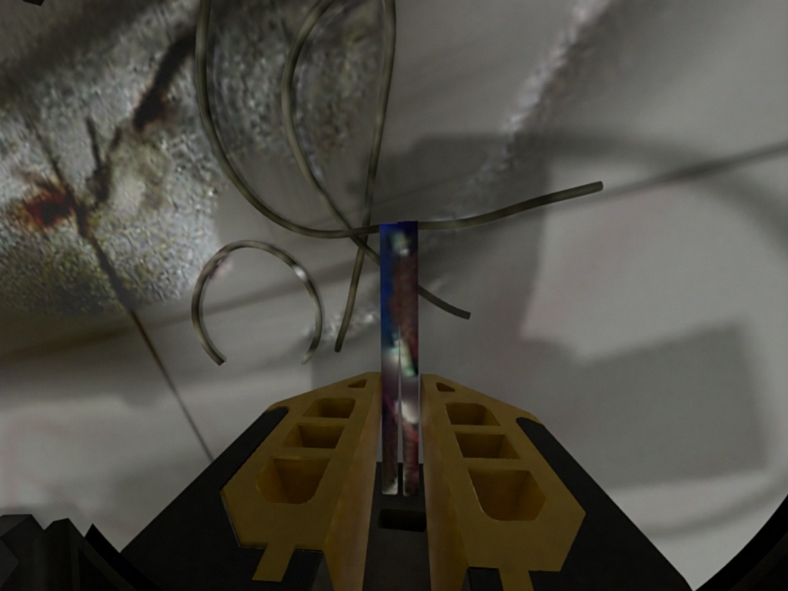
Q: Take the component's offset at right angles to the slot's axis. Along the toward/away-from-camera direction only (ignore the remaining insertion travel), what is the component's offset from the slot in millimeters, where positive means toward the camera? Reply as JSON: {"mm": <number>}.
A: {"mm": -7.9}
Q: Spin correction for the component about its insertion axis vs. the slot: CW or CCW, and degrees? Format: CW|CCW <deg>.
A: CW 9
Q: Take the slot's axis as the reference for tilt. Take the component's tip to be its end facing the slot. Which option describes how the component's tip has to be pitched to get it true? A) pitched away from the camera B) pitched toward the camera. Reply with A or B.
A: B
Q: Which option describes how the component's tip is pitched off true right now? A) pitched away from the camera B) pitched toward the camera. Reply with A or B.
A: A
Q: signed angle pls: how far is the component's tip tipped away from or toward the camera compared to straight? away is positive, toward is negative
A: +3°
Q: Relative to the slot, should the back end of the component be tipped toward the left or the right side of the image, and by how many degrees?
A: Toward the left side, 8 degrees
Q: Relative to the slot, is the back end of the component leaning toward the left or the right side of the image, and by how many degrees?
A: Toward the right side, 8 degrees
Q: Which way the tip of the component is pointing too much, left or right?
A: It points too much to the left.
